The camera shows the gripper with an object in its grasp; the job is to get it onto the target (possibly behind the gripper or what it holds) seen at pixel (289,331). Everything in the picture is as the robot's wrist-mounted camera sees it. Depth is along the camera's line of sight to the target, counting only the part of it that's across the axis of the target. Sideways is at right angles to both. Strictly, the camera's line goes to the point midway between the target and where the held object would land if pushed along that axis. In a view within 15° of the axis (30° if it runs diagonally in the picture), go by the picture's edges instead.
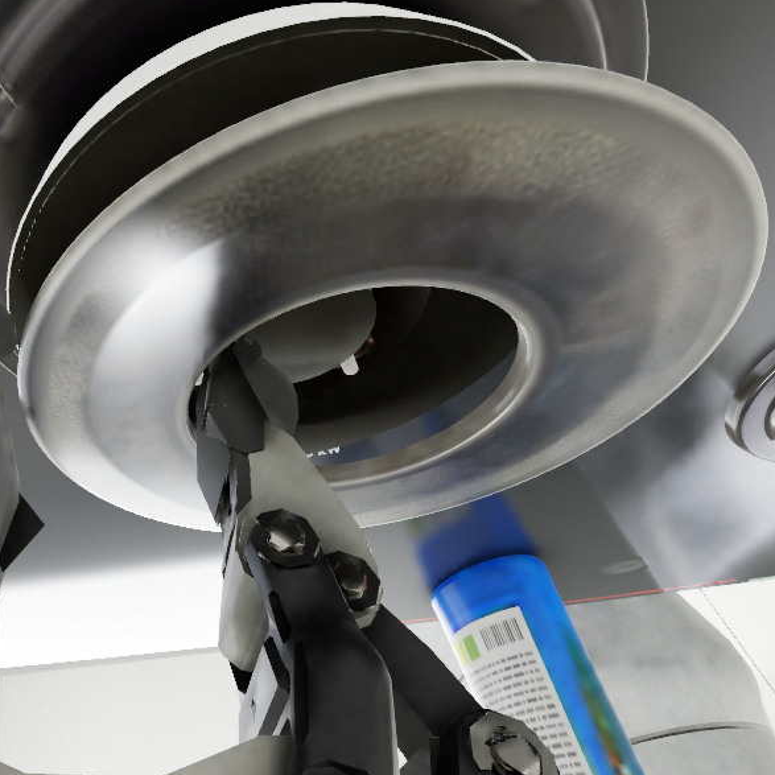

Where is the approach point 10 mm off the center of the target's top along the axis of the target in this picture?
(300, 362)

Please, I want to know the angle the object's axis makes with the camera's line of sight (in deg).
56°

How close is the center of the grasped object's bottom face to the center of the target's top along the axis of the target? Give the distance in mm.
20.5 mm

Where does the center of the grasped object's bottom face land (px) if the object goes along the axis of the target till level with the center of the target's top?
(315, 320)

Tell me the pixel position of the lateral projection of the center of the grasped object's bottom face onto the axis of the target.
(312, 398)

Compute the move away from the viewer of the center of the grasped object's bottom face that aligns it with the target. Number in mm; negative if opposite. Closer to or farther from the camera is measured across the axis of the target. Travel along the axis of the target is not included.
0.5

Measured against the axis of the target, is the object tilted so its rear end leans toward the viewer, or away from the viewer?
Away

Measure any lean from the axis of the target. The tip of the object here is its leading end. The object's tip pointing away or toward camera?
toward

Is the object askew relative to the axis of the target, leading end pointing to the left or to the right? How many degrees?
Right, 2°

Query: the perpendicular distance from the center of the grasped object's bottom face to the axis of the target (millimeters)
6.5 mm

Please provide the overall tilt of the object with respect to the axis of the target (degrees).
3°
